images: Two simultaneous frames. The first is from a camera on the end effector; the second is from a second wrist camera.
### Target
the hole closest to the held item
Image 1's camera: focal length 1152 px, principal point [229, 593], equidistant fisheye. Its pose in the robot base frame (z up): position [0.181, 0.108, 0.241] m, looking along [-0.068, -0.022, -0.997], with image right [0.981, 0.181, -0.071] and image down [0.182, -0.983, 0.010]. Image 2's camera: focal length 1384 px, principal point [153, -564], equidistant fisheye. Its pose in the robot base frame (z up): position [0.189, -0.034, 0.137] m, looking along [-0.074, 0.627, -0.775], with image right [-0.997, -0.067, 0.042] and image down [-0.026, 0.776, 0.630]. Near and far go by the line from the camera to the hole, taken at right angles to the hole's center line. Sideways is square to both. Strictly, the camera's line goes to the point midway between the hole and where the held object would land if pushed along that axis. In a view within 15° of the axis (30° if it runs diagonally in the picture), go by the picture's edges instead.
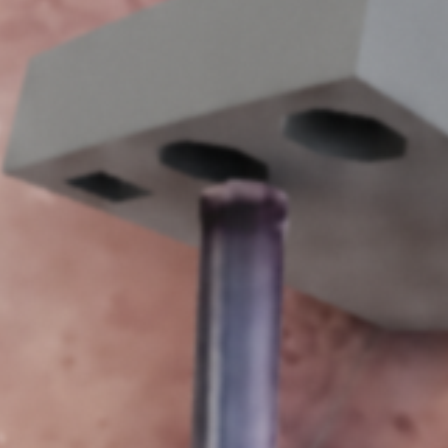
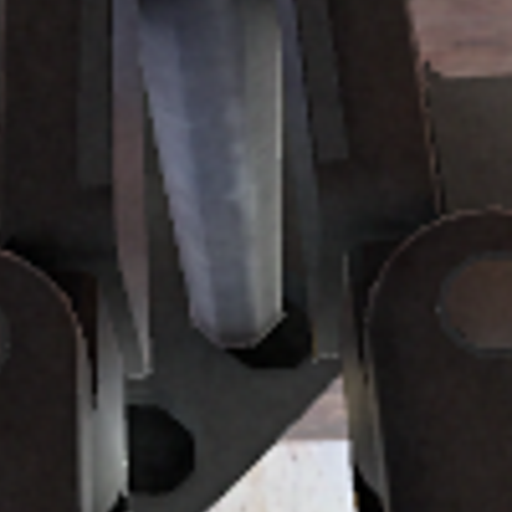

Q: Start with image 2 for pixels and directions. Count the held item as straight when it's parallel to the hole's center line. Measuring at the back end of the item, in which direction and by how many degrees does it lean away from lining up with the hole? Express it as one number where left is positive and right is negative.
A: +7.3°
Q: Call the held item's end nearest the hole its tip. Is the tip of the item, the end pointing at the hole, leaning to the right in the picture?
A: Yes
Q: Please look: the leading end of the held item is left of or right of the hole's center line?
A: left
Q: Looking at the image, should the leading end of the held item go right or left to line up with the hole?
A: right
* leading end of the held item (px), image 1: [244, 189]
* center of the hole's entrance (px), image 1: [212, 163]
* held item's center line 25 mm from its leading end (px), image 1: [237, 362]
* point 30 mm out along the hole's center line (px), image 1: [172, 366]
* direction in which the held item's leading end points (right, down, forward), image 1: [0.04, -1.00, -0.02]
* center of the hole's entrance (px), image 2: [269, 318]
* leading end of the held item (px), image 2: [235, 308]
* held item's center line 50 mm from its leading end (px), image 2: [224, 190]
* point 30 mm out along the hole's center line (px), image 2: [303, 259]
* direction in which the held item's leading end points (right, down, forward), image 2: [0.07, 0.78, 0.62]
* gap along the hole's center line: 2.9 mm
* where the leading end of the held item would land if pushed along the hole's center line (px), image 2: [233, 313]
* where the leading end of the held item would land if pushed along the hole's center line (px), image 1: [248, 171]
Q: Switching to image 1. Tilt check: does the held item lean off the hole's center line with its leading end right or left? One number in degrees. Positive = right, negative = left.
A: -8.1
